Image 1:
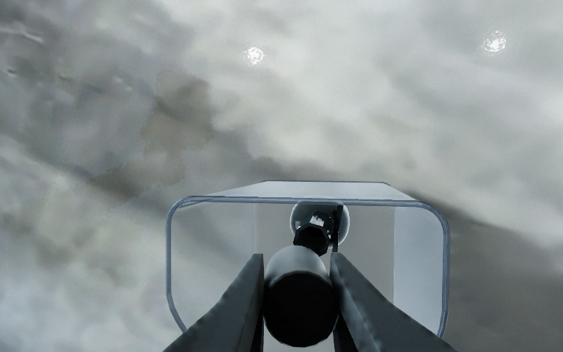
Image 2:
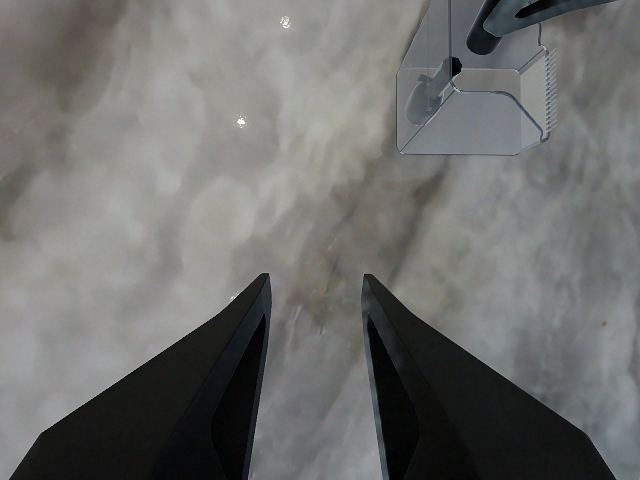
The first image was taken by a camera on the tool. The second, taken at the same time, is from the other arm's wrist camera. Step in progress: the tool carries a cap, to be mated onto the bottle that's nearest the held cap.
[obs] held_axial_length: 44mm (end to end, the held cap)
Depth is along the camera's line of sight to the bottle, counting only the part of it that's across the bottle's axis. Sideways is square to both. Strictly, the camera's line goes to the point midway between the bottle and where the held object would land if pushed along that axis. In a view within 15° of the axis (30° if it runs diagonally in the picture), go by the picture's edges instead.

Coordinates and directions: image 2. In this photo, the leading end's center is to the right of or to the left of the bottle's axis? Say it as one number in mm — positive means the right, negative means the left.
6.0

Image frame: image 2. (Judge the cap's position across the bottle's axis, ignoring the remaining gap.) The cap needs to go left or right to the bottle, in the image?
Left

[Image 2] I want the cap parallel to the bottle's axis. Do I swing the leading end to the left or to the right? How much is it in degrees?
9.8° left

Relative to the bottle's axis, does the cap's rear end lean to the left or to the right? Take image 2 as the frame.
Left
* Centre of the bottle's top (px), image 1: [311, 241]
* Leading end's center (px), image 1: [295, 274]
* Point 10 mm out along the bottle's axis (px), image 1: [309, 246]
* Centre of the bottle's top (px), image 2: [451, 66]
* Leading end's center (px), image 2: [482, 41]
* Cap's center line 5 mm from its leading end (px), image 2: [485, 35]
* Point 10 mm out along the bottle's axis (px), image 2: [458, 58]
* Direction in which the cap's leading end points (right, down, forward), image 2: [0.08, 0.18, 0.98]
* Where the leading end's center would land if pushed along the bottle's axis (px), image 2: [459, 69]
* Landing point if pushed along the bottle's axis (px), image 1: [305, 253]

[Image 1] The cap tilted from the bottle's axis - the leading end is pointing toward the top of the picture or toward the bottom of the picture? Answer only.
Down

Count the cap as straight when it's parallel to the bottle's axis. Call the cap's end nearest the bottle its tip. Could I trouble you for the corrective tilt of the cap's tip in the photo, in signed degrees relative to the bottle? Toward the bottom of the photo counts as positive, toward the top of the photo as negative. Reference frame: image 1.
-5.4°
